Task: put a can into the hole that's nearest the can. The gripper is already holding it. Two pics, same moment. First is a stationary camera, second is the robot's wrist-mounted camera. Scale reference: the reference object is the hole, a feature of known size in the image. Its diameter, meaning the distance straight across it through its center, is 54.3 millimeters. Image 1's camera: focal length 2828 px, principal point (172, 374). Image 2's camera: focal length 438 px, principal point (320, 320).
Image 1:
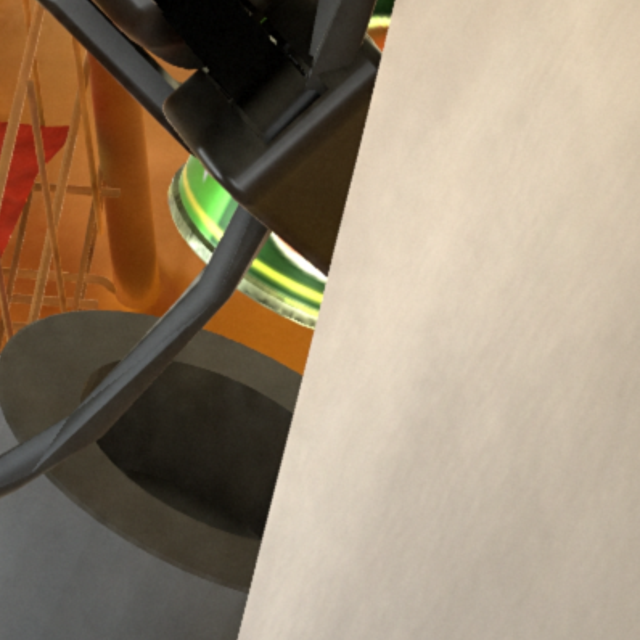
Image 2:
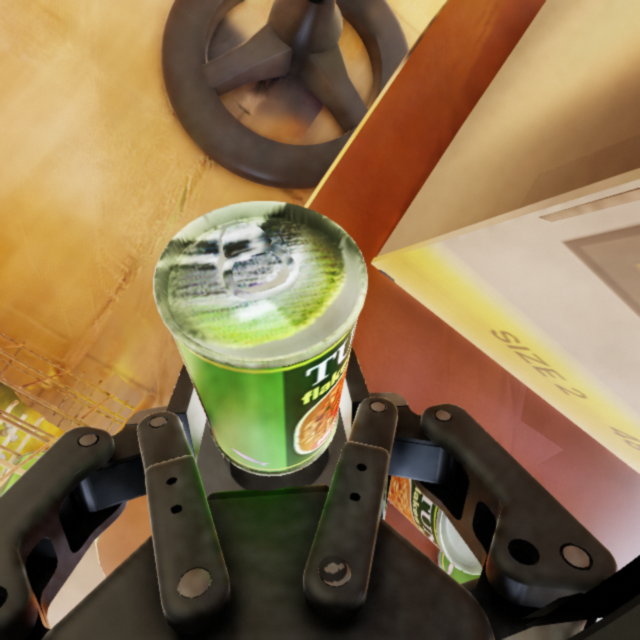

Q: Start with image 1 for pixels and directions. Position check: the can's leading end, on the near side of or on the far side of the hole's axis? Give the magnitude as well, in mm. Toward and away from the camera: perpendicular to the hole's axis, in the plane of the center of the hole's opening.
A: Near side, 2.3 mm
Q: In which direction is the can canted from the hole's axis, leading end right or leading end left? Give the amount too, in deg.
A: Left, 1 deg
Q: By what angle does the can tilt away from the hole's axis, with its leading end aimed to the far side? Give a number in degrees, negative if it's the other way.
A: 1
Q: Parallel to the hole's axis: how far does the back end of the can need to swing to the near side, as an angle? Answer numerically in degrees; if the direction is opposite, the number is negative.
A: -1
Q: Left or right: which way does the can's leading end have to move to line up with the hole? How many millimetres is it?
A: Right, 1.4 mm
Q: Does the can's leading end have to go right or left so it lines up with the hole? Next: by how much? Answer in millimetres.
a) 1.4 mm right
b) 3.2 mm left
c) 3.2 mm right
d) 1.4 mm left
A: a
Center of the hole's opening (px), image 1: (218, 447)
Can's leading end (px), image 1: (307, 253)
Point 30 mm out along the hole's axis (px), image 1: (285, 315)
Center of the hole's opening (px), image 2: (277, 441)
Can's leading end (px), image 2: (274, 410)
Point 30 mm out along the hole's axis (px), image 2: (274, 417)
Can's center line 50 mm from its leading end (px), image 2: (269, 348)
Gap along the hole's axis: 43.7 mm
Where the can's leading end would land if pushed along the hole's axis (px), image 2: (279, 446)
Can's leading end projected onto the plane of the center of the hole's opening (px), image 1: (208, 449)
